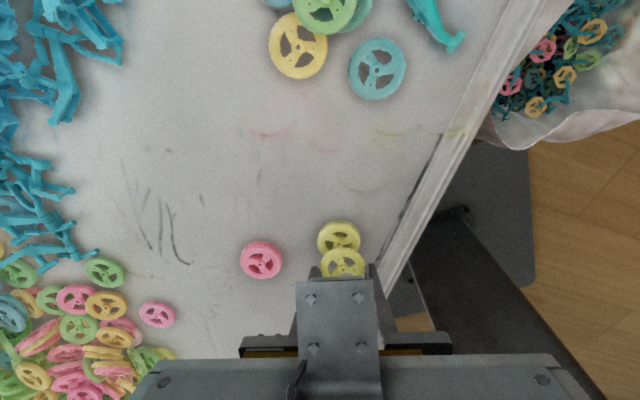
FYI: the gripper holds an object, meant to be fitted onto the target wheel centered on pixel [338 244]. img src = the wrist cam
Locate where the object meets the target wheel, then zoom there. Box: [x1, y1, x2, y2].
[300, 190, 400, 290]
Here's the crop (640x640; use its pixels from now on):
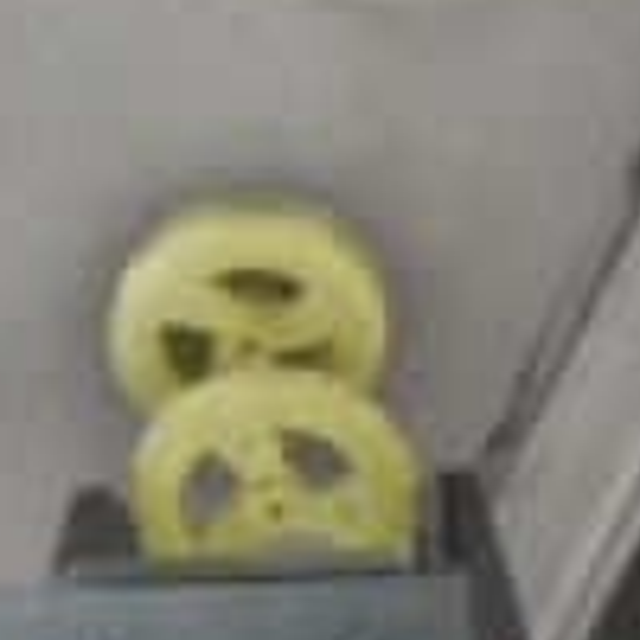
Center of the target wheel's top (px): (246, 348)
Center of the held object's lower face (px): (270, 482)
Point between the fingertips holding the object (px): (278, 545)
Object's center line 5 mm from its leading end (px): (272, 510)
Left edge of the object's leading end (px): (129, 488)
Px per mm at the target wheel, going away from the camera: 7.4
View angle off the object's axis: 36°
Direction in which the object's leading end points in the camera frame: [0.03, -0.39, 0.92]
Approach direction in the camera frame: [0.03, -0.47, 0.88]
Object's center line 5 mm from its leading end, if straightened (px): (272, 514)
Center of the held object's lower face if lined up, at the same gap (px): (250, 412)
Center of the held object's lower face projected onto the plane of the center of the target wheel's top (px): (266, 416)

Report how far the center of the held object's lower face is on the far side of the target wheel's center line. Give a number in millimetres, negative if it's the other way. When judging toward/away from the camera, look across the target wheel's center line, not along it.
9.5
